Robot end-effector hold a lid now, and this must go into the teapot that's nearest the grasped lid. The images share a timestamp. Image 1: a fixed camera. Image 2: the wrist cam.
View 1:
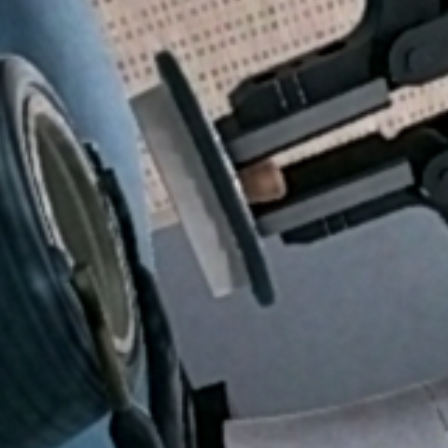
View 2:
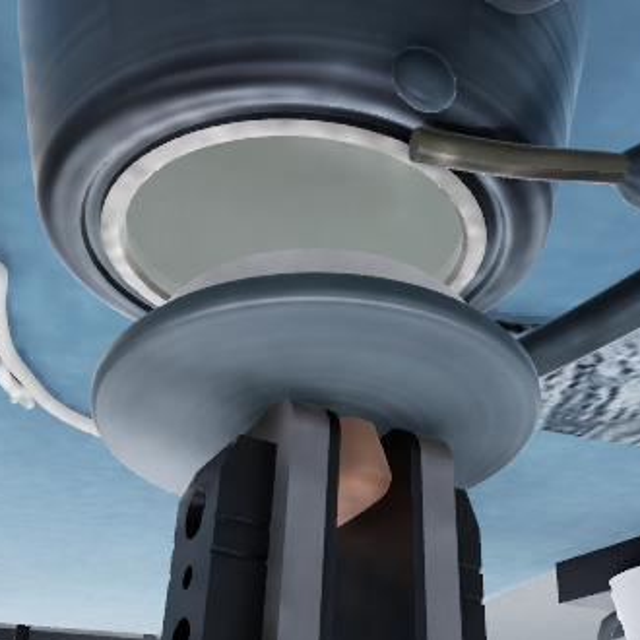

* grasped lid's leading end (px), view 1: [170, 199]
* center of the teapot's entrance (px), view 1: [86, 223]
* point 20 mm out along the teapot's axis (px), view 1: [171, 194]
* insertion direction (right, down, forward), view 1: [-0.94, 0.32, 0.09]
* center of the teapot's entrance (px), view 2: [293, 254]
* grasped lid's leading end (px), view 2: [314, 356]
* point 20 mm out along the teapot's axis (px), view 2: [288, 368]
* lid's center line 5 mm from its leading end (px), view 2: [314, 385]
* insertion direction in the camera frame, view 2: [0.03, -0.92, 0.39]
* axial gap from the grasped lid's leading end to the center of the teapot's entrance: 19.0 mm
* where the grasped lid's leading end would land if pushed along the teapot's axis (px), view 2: [318, 247]
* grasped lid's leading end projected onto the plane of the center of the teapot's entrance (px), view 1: [91, 227]
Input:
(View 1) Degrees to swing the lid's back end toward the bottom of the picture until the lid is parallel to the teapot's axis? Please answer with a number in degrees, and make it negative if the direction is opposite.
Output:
4
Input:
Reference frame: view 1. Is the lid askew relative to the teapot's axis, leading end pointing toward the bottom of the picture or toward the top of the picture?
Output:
down
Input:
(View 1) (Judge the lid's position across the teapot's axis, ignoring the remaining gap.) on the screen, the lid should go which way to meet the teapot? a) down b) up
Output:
b
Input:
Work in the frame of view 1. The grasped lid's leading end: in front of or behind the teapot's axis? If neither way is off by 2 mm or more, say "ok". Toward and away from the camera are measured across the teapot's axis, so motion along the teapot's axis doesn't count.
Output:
behind
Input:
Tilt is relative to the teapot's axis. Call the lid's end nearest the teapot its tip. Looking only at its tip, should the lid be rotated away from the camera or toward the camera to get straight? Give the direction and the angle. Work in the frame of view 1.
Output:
Away from the camera, 6°
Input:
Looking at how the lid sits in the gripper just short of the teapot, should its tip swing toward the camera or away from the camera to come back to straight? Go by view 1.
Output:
Its tip should swing 6° away from the camera.
